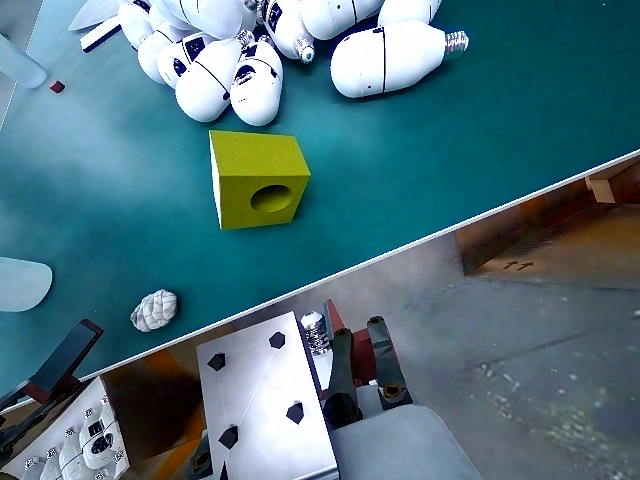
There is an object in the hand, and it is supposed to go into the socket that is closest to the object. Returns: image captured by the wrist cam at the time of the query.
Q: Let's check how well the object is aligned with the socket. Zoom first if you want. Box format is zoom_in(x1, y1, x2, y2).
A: zoom_in(60, 120, 420, 480)
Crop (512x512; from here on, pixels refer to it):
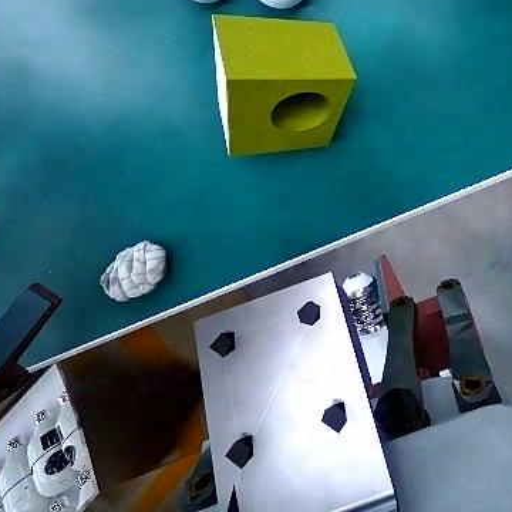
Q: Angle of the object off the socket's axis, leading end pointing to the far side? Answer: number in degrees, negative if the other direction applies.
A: -22
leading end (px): (354, 275)
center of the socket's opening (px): (302, 113)
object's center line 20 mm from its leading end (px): (366, 309)
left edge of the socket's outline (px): (271, 121)
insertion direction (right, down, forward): [-0.33, -0.86, 0.39]
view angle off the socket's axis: 54 degrees
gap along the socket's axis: 115.9 mm
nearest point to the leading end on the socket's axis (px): (354, 276)
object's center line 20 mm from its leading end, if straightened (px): (365, 313)
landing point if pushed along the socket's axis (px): (301, 111)
